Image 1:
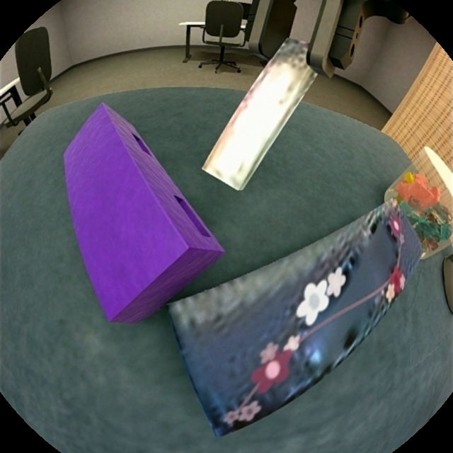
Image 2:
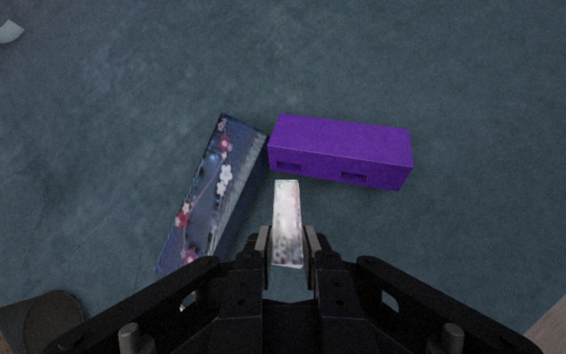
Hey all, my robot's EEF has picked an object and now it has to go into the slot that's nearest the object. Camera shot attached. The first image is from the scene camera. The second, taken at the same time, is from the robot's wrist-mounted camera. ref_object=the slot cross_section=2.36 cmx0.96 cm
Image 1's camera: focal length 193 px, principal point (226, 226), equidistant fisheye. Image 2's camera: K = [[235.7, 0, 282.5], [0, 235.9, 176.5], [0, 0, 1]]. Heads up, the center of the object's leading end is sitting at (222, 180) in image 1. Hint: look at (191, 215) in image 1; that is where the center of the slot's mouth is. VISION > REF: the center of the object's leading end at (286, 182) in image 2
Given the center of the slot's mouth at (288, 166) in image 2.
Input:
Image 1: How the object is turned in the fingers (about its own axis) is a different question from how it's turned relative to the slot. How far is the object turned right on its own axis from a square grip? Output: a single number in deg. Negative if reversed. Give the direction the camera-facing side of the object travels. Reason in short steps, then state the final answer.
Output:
Across its leading end, its midline runs from (205, 170) to (241, 192)
Square in the fingers, that would run from (205, 170) to (240, 192)
So it's rolled about 1° right
Answer: 1

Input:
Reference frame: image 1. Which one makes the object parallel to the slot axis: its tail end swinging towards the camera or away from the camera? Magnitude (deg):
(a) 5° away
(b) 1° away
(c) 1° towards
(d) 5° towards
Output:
a

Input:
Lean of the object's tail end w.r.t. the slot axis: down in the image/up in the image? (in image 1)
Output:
up
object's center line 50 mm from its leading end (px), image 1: (281, 85)
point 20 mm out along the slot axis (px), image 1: (227, 182)
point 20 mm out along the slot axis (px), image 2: (283, 183)
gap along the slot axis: 19.0 mm
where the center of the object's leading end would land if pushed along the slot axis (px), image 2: (291, 166)
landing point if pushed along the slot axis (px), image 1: (188, 211)
